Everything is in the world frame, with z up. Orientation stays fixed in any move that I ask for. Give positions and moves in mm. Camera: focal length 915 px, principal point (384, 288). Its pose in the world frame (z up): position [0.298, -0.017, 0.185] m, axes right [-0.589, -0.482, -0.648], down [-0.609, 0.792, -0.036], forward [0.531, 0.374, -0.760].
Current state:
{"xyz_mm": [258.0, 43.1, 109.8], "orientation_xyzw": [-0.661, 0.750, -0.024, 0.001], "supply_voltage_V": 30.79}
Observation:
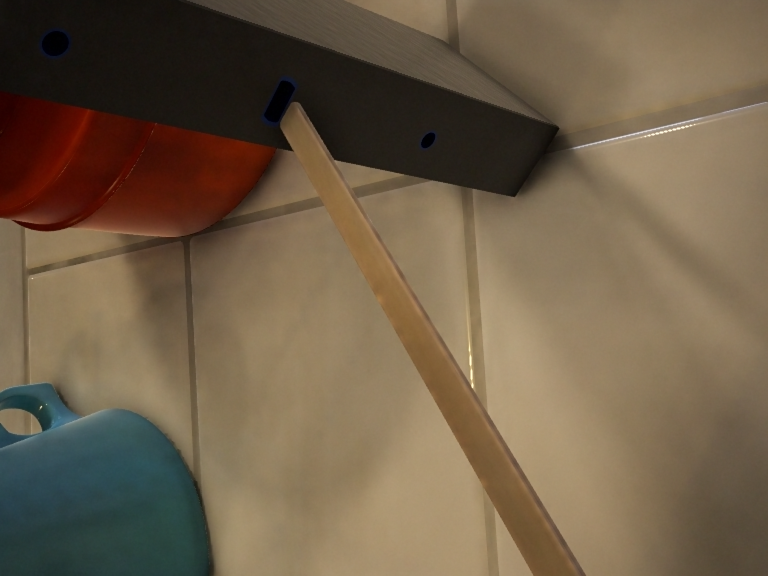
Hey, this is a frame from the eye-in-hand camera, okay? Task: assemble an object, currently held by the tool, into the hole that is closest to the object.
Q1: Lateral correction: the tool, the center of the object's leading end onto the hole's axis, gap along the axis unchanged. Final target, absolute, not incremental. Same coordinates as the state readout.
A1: [258.0, 42.7, 109.9]
